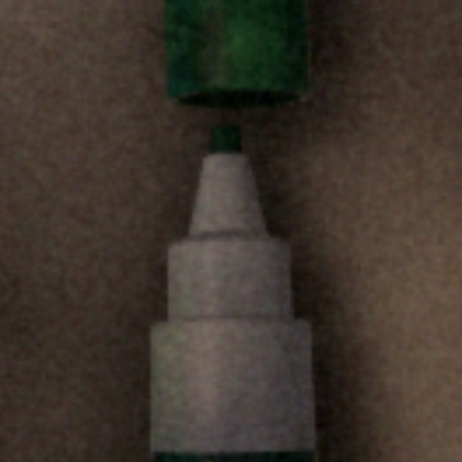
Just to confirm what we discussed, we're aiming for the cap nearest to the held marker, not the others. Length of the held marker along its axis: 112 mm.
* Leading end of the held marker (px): (225, 125)
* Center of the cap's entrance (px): (238, 99)
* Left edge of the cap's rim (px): (177, 101)
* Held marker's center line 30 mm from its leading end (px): (232, 403)
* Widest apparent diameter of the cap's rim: 121 px
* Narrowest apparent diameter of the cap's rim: 16 px
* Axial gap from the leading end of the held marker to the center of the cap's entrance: 3 mm
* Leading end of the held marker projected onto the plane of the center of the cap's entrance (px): (224, 103)
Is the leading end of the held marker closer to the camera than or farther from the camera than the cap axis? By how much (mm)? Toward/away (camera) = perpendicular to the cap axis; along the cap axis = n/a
Unclear from this view: somewhere between 7 mm closer and 6 mm farther. A closer look or another angle would help.
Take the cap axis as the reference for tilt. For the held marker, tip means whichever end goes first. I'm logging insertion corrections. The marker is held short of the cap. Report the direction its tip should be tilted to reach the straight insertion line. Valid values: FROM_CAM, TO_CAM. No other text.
TO_CAM
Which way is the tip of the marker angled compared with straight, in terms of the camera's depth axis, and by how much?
Away from the camera, 7°
